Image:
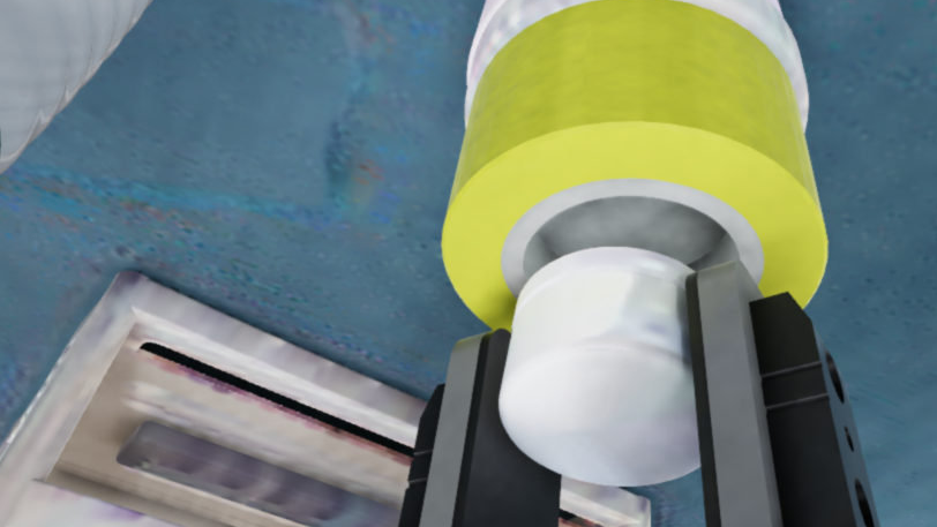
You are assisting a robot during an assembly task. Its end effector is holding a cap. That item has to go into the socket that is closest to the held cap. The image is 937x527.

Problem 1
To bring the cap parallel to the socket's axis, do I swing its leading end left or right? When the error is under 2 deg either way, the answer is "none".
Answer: none
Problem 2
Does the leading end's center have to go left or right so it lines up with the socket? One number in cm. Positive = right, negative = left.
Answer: 0.16
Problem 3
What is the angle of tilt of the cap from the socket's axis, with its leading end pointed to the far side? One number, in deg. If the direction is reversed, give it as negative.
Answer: 6
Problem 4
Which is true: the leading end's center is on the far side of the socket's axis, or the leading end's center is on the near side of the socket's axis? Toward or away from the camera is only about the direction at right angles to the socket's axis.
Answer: far side
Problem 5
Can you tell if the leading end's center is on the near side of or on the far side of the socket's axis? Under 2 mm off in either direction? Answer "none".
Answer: far side
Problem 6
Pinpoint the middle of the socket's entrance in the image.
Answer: (630, 270)
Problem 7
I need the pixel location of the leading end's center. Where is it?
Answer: (618, 317)
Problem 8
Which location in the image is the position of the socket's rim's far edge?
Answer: (628, 332)
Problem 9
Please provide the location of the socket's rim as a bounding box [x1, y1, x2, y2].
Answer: [523, 195, 740, 331]
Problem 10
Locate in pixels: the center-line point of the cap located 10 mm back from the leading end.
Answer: (615, 371)
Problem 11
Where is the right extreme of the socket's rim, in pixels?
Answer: (739, 272)
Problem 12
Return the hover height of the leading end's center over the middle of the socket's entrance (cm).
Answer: 0.54
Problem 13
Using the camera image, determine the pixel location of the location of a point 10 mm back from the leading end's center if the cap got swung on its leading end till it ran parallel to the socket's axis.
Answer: (616, 375)
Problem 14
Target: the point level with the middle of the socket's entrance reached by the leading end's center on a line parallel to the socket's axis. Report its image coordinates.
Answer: (618, 288)
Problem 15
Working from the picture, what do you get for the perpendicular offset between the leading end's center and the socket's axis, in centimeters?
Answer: 0.47
